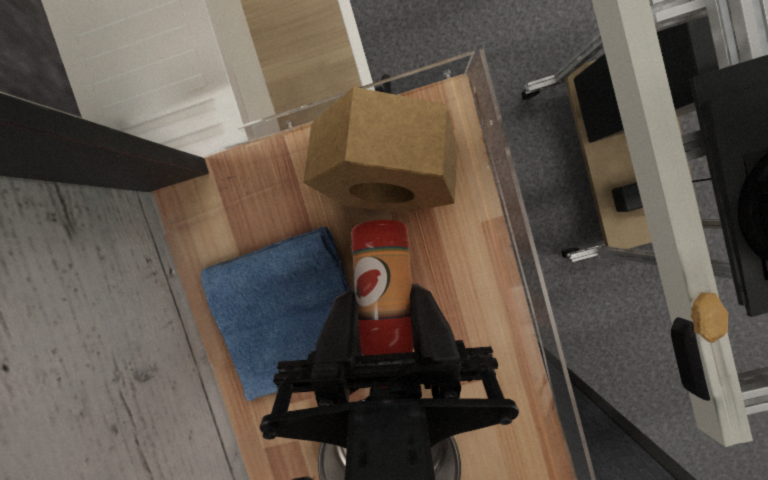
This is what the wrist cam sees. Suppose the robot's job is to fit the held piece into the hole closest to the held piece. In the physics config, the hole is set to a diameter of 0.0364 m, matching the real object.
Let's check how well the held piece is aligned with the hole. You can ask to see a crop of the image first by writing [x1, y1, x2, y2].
[230, 150, 480, 400]
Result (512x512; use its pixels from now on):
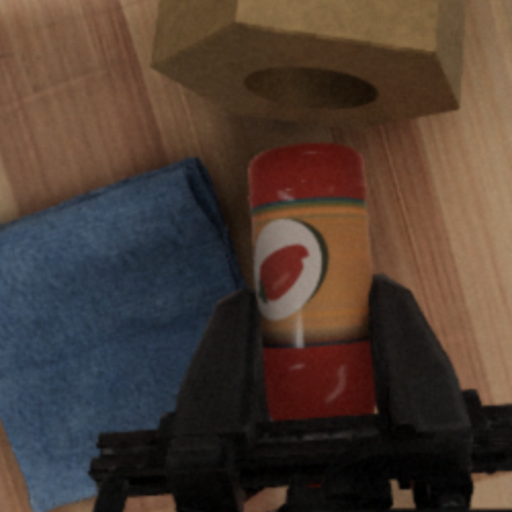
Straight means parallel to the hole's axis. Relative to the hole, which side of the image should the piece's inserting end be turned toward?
Right
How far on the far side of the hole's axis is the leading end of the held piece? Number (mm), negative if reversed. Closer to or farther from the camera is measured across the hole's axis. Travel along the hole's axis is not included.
15.7
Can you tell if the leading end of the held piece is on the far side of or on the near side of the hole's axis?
Far side
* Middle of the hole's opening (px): (311, 90)
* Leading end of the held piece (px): (305, 154)
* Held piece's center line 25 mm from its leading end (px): (311, 238)
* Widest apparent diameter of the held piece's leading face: 107 px
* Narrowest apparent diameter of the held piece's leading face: 25 px
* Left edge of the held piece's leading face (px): (251, 157)
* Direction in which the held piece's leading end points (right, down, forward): [-0.07, -0.98, 0.18]
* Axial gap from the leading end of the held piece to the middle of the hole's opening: 14.7 mm
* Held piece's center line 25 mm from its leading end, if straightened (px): (297, 238)
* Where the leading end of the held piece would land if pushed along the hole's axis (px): (310, 106)
